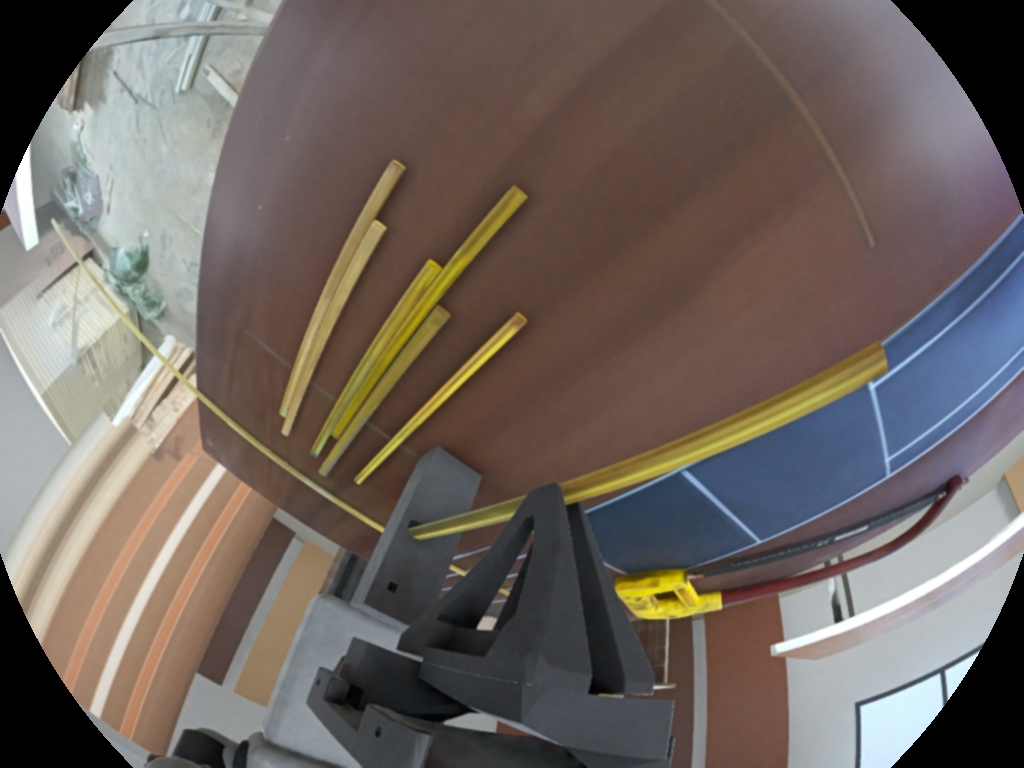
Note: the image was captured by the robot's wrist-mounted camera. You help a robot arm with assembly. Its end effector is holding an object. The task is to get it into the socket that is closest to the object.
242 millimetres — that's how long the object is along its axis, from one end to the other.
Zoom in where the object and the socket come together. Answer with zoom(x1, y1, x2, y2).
zoom(370, 490, 470, 590)
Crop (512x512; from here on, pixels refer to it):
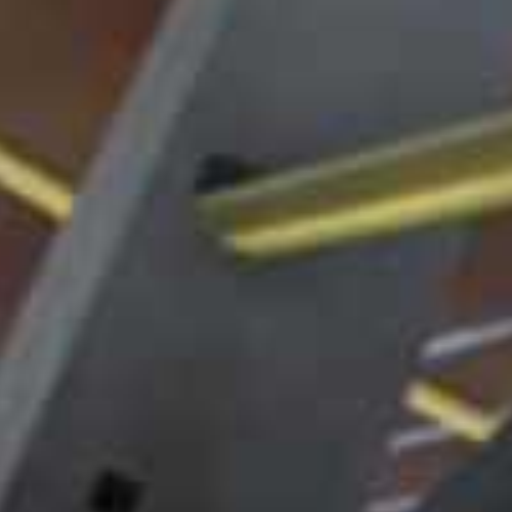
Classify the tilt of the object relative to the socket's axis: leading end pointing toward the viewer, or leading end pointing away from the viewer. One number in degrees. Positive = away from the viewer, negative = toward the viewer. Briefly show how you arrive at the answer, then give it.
If it were straight, the object would be seen about 29° from end-on
It's seen about 28° from end-on
Its rear end leans 29 - 28 = 1° toward the viewer, so its leading end points away from the viewer
So: 1
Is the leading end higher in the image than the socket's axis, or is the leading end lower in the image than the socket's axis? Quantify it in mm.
lower, 2.8 mm
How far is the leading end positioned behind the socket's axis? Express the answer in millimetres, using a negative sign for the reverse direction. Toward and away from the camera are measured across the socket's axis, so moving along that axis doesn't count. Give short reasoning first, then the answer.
Leading end at (230, 225), socket at (244, 194)
Gap along the axis ≈ 1.6 mm
Pushed straight in, it lands at (225, 228)
Its miss has a component of 32.9 px toward the viewer
Scale that way ≈ 6.86 px/mm
Offset = 32.9 / 6.86 = 4.8 mm
So: -4.8
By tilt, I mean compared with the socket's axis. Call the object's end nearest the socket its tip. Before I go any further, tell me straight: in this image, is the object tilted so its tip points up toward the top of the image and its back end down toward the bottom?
Yes
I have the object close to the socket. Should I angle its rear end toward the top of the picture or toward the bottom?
Top
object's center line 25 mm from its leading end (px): (329, 203)
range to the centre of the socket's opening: 24.6 cm
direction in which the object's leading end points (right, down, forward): [-0.65, 0.42, 0.63]
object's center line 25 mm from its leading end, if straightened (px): (324, 181)
